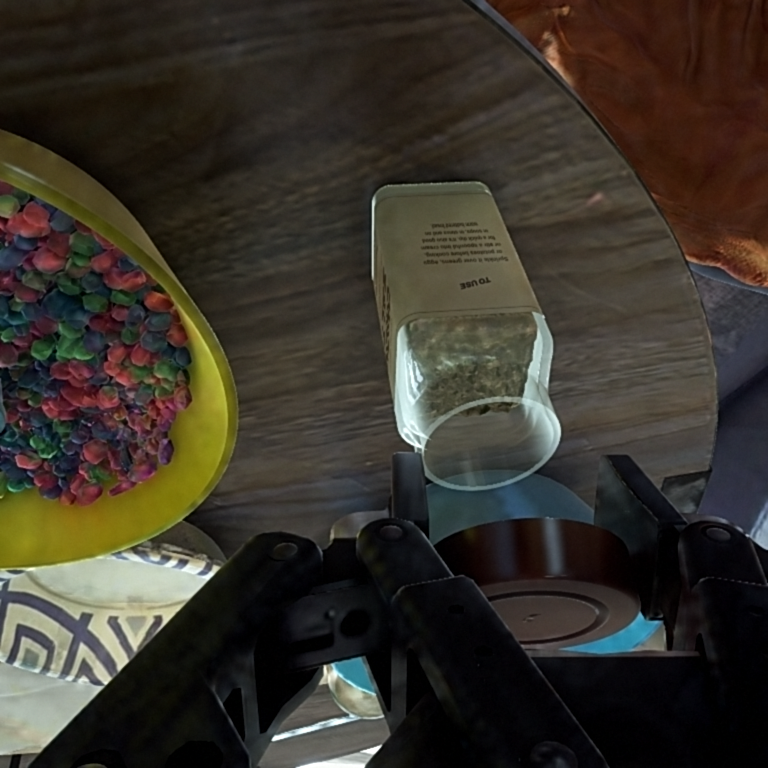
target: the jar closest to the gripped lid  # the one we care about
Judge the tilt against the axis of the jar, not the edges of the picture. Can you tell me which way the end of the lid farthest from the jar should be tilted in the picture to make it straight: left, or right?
Right

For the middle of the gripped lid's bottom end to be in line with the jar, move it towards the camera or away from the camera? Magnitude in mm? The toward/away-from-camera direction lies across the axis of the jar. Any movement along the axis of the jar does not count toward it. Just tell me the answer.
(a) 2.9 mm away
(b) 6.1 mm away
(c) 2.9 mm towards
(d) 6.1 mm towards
b

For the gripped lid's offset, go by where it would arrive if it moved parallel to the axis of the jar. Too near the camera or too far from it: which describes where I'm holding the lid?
Too near the camera.

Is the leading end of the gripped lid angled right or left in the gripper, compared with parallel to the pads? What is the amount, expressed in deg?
0 deg

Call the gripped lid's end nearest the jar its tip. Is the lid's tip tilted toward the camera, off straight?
Yes.

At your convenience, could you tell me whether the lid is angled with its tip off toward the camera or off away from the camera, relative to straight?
Toward

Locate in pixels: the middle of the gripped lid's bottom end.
(523, 563)

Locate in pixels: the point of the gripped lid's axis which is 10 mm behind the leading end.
(528, 608)

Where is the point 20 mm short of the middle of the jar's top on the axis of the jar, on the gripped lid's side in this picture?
(506, 510)

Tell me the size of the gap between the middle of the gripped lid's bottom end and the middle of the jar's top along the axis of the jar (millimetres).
37.7

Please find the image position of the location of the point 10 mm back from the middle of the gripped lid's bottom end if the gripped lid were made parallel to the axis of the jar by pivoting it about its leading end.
(535, 606)

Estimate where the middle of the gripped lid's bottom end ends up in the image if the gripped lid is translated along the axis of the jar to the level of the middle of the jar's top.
(486, 432)
